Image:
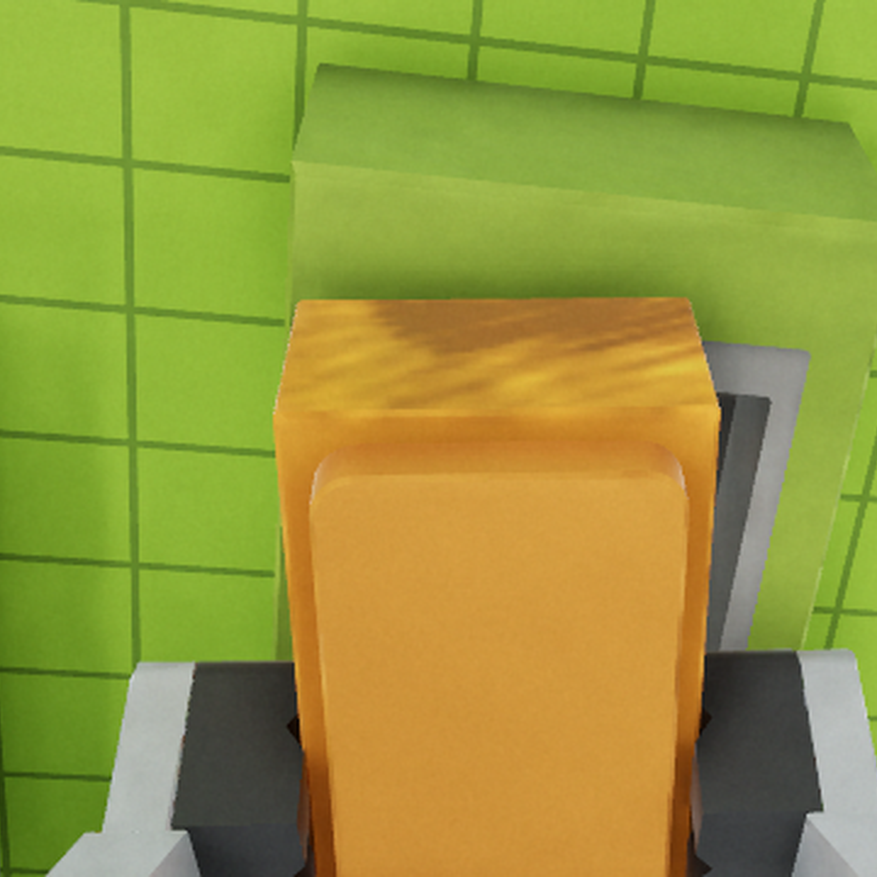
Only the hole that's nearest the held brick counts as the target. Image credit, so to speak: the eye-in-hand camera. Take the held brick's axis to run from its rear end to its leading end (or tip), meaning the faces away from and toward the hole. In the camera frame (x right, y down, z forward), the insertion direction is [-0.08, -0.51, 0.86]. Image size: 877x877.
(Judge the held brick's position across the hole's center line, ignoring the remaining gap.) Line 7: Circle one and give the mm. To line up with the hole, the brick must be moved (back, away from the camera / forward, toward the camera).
Back, away from the camera, 14.3 mm

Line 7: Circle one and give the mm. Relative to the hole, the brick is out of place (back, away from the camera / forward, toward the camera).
Forward, toward the camera, 14.3 mm

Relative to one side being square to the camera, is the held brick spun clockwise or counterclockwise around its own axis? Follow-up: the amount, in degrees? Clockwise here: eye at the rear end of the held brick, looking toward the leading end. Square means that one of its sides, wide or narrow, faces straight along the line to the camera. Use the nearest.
Clockwise, 0.7°

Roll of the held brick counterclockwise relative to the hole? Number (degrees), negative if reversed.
6.2

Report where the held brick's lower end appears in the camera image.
(499, 618)

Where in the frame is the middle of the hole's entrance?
(533, 679)

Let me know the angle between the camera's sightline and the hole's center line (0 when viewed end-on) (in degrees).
38.8°

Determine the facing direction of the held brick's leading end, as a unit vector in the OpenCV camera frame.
[-0.09, -0.49, 0.86]

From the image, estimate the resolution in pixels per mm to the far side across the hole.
7.9

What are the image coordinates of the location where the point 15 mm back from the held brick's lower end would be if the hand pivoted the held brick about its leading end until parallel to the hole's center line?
(500, 727)

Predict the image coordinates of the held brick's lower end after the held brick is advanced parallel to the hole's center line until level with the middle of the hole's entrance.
(498, 561)
